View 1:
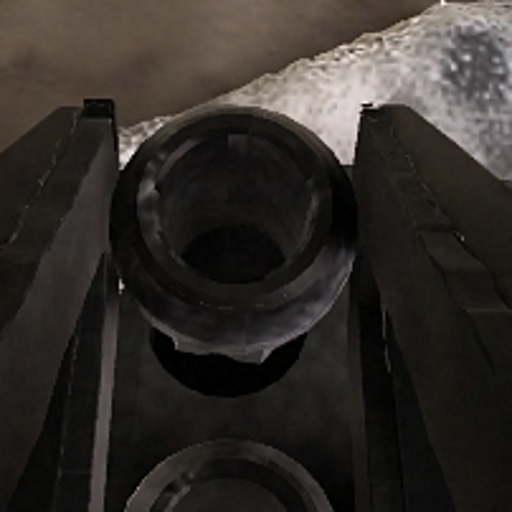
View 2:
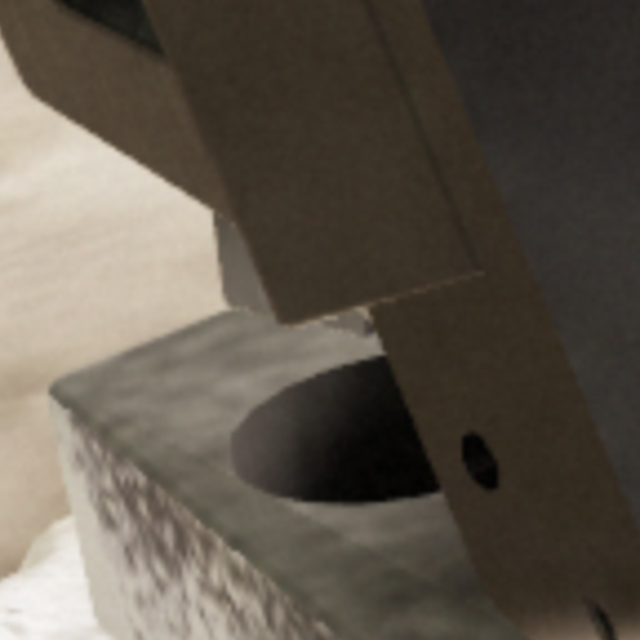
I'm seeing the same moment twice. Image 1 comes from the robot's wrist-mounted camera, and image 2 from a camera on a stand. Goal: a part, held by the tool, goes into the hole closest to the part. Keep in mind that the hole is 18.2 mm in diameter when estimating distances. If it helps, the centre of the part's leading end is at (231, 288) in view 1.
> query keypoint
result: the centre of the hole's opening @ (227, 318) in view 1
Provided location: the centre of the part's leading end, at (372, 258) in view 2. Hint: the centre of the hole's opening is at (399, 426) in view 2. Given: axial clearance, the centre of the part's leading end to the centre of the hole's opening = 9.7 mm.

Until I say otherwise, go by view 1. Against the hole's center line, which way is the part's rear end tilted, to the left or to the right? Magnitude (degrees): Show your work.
Bottom at (231, 288)
20 mm back along its center line: (234, 233)
If it were straight, that would be at (235, 209)
The difference has a component of 0.3 px to the left
At about 11.23 px/mm, that's 0.3 / 11.23 = 0.0 mm
Its rear end leans asin(0.0 / 20) = 0° that way
=> 0 degrees
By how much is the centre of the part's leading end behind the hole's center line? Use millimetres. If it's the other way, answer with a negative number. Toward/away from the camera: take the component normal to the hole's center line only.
0.0
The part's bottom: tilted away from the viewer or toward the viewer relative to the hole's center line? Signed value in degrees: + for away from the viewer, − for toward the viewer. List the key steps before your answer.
Bottom at (231, 288)
20 mm back along its center line: (234, 233)
If it were straight, that would be at (235, 209)
The difference has a component of 22.8 px toward the viewer
At about 10.24 px/mm, that's 22.8 / 10.24 = 2.2 mm
Its rear end leans asin(2.2 / 20) = 6° that way, so its bottom points away from the viewer
=> 6
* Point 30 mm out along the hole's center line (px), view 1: (233, 208)
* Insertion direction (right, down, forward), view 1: [-0.06, 0.42, 0.90]
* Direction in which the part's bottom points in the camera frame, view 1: [-0.05, 0.32, 0.95]
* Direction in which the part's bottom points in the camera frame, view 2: [0.09, 0.83, 0.55]
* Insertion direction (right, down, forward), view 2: [0.15, 0.87, 0.46]
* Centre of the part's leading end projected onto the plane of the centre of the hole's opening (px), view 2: (403, 425)
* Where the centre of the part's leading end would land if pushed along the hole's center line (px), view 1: (229, 318)
